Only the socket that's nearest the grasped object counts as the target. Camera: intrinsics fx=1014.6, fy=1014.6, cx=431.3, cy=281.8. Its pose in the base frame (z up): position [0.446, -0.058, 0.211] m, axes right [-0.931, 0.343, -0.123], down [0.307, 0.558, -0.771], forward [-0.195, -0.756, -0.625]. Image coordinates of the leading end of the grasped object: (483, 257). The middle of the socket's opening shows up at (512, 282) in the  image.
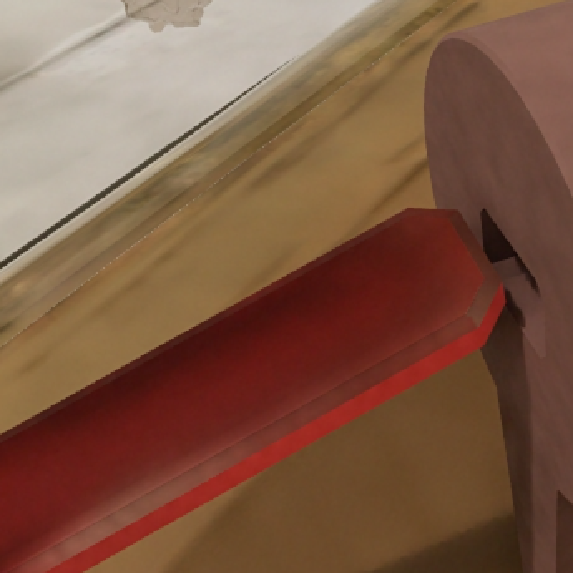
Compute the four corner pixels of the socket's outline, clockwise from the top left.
(479, 200), (542, 289), (546, 367), (486, 276)

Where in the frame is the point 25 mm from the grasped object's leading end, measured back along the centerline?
(331, 340)

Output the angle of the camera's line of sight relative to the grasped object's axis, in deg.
84

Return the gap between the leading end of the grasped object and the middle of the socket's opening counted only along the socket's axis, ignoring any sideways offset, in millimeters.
2.2

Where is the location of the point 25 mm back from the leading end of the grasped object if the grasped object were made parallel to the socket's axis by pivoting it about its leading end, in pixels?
(318, 311)

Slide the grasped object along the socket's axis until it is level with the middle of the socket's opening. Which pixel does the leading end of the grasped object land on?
(496, 252)

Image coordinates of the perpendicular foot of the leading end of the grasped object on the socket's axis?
(498, 287)

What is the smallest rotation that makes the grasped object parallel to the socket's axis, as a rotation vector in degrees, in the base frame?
[0, -14, 0]

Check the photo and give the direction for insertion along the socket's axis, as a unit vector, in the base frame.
[-1.00, 0.00, 0.00]

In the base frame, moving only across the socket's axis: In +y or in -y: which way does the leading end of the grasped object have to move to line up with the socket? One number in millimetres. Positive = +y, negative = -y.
5.2

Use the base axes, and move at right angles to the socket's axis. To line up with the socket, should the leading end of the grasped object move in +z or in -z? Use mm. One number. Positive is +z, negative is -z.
-1.9

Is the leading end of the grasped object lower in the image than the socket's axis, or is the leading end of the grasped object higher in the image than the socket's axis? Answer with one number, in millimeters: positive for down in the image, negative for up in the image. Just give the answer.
-4.8

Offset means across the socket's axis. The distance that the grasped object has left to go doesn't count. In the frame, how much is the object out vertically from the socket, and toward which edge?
4.8 mm, toward the top edge

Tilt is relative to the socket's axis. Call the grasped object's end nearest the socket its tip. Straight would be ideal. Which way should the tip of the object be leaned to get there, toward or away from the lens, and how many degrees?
Away from the lens, 9°

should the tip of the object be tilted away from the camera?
yes

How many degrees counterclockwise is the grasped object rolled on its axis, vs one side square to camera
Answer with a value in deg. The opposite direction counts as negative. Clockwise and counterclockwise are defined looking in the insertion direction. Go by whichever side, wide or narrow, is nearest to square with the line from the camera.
19

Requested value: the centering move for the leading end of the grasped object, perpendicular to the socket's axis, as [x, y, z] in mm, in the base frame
[0.0, 5.2, -1.9]

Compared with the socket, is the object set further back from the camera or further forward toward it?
Further back

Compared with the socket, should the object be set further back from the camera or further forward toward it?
Further forward

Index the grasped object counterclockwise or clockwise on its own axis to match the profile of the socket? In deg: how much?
27° counterclockwise

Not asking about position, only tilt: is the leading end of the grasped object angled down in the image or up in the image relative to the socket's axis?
Up
